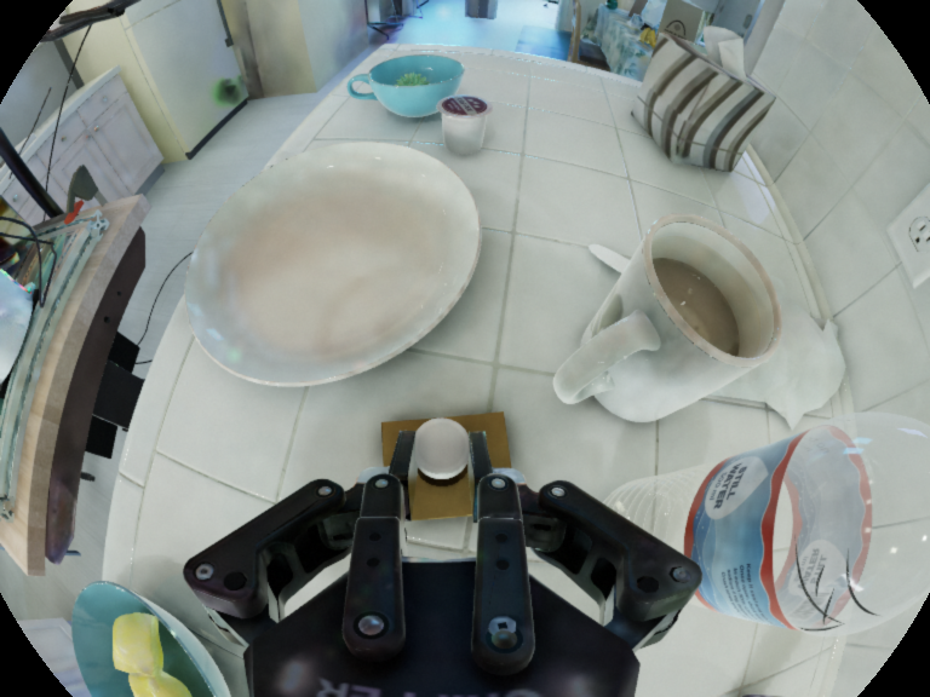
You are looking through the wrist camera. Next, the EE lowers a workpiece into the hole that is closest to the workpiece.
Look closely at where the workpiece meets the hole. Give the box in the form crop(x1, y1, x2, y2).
crop(360, 390, 490, 520)
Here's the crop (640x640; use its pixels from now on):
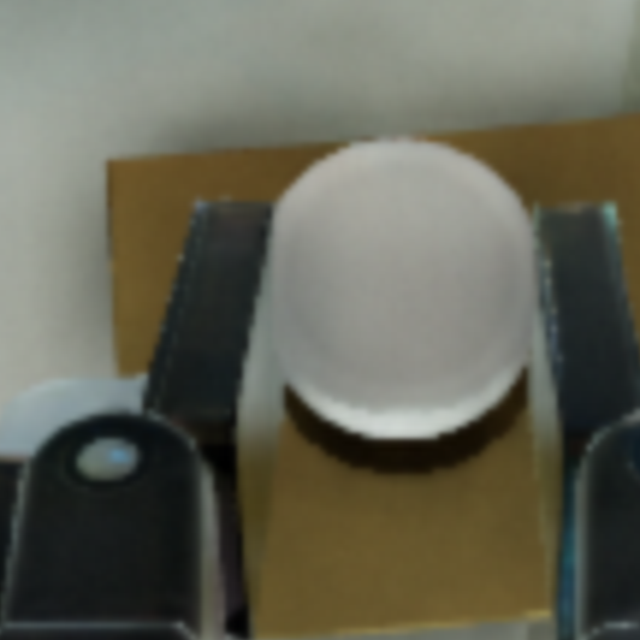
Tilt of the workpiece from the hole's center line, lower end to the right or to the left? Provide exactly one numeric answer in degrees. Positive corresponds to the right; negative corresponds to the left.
-1
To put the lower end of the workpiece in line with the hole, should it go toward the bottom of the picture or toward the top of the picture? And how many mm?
0.5 mm up
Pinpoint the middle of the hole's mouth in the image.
(402, 333)
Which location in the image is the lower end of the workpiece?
(400, 303)
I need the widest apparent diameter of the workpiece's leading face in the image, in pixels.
278
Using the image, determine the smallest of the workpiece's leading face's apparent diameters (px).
266
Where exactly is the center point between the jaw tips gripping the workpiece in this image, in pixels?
(401, 300)
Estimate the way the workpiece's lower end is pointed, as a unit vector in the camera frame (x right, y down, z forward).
[-0.06, 0.47, 0.88]
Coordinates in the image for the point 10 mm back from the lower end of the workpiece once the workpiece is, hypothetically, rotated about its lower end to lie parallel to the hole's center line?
(397, 286)
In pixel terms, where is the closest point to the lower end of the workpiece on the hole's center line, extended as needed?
(395, 297)
